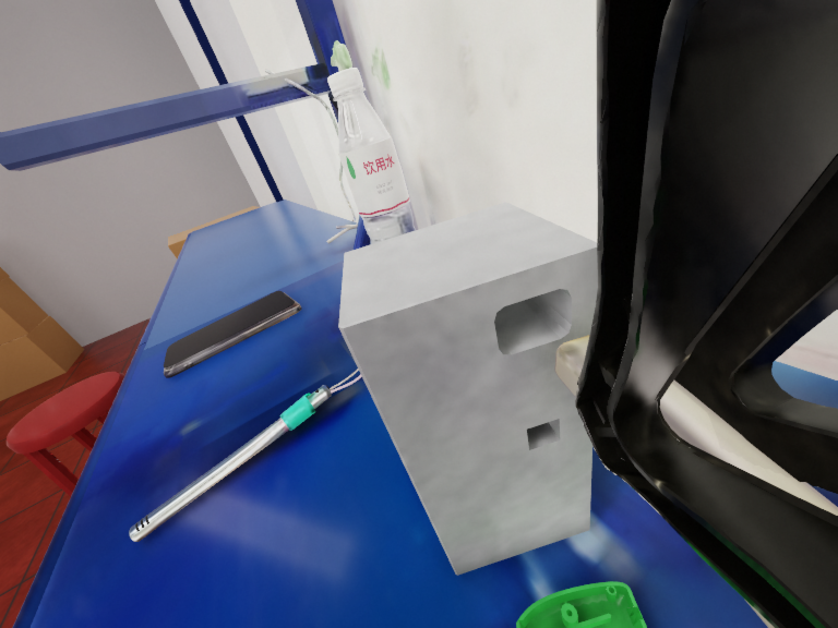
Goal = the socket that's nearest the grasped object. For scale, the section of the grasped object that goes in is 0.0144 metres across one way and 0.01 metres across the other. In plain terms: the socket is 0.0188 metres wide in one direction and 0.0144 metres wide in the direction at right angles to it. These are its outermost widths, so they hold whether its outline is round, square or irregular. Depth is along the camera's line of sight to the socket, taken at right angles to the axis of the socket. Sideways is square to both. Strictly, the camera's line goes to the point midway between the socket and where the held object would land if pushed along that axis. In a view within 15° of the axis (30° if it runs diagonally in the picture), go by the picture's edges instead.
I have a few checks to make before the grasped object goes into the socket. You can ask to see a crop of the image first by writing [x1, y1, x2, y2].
[450, 190, 660, 400]
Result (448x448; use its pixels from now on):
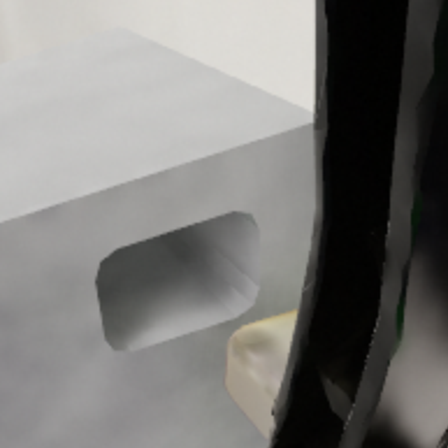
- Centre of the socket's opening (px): (180, 284)
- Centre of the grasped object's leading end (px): (278, 339)
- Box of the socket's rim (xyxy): [91, 202, 260, 359]
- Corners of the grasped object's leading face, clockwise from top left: (220, 325), (345, 286), (331, 352), (215, 389)
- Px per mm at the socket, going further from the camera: 6.9
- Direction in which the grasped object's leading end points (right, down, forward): [-0.23, -0.53, 0.81]
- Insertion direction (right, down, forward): [-0.17, -0.48, 0.86]
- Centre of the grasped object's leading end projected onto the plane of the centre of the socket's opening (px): (241, 304)

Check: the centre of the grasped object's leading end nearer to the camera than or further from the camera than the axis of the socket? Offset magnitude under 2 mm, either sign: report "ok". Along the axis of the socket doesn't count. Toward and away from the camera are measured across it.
Further

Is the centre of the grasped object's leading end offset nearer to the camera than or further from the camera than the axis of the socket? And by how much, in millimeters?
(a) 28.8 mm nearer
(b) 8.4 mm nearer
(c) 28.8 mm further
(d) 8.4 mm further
d

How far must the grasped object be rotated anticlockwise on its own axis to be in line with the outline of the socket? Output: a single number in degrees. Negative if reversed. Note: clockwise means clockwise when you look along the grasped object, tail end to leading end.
3

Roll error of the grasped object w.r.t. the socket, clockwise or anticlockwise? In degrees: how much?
Clockwise, 3°

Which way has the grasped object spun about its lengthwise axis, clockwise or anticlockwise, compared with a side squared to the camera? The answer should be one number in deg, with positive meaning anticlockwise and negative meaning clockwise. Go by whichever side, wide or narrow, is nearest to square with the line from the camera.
-35
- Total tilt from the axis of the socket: 5°
